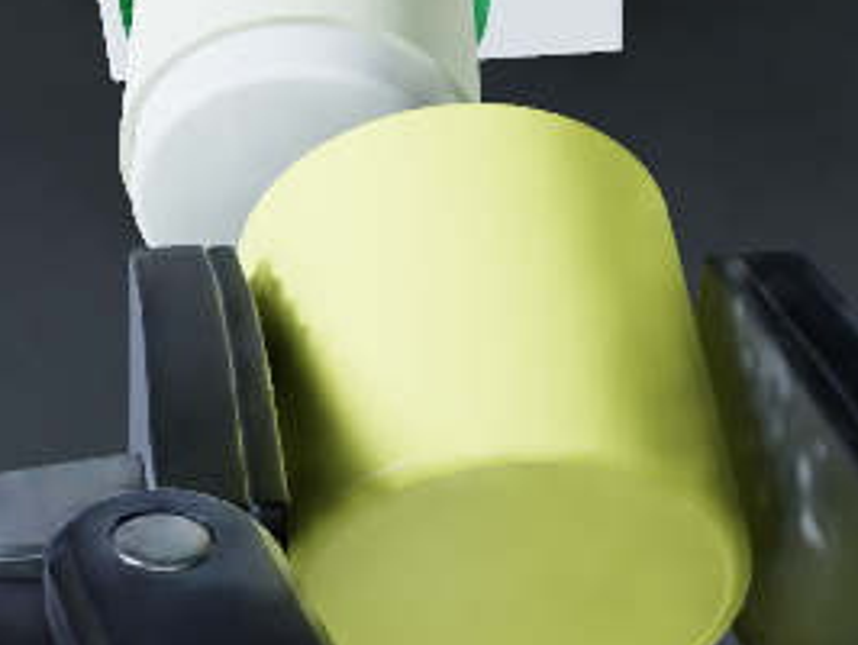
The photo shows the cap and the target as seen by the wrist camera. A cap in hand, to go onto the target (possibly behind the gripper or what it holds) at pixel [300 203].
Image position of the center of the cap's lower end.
[451, 257]
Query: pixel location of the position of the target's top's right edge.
[474, 201]
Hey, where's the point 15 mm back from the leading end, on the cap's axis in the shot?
[480, 424]
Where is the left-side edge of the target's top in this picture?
[129, 205]
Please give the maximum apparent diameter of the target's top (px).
345 px
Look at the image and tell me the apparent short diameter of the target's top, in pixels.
256 px
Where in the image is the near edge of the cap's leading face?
[454, 102]
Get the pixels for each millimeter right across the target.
13.8
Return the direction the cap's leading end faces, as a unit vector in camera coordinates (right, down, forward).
[0.00, -0.67, 0.74]
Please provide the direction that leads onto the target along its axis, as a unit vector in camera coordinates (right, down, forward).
[0.09, -0.62, 0.78]
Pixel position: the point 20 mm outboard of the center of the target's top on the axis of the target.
[297, 403]
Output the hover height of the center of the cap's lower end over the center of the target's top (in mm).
5.6 mm
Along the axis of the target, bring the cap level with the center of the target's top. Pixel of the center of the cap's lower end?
[448, 204]
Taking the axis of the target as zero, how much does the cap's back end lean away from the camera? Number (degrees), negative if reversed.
4.6
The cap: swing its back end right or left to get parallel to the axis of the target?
left
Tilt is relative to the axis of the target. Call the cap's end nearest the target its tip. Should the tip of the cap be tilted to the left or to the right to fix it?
The tip should be tilted to the right.
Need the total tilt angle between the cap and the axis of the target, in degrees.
6.7 degrees
